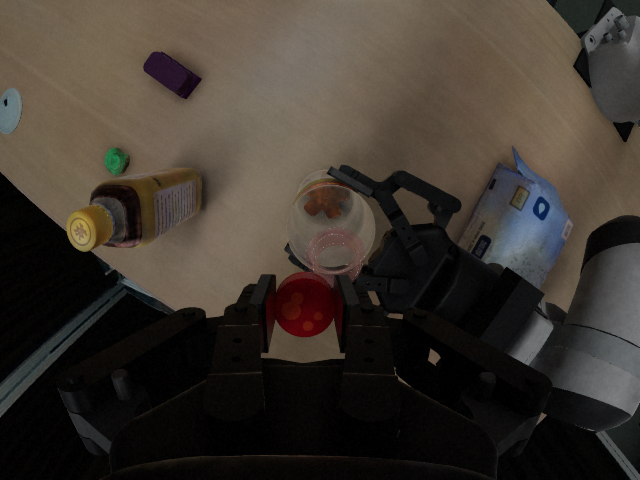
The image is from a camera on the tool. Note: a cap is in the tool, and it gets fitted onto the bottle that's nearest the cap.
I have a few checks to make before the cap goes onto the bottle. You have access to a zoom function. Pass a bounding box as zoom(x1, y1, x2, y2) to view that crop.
zoom(250, 210, 430, 390)
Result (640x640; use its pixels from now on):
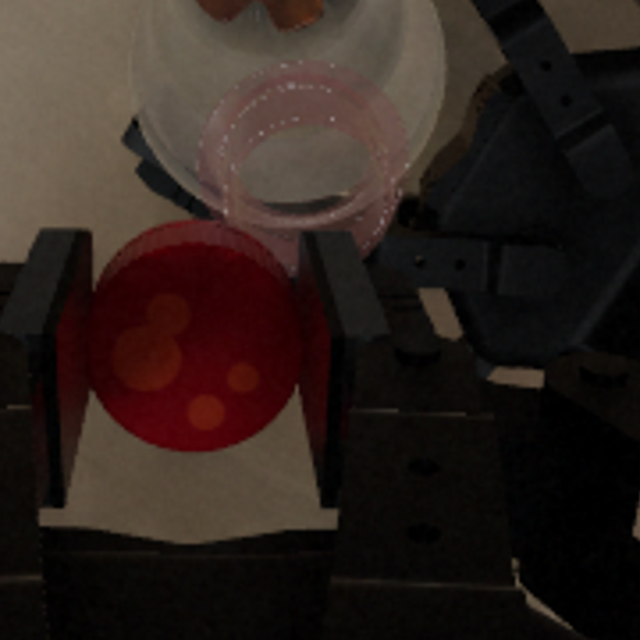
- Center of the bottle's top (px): (309, 199)
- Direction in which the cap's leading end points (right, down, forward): [-0.05, -0.09, 0.99]
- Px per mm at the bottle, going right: 7.0
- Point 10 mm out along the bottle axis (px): (315, 225)
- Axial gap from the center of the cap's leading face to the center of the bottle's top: 6.5 mm
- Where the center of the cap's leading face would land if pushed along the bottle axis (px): (194, 300)
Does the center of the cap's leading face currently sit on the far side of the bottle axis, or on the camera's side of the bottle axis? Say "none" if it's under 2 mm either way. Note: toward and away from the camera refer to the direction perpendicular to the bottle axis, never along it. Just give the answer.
Far side
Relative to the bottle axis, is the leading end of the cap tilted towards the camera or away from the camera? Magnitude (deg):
Away, 10.6°
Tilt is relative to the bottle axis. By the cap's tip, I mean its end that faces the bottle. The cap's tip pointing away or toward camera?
away
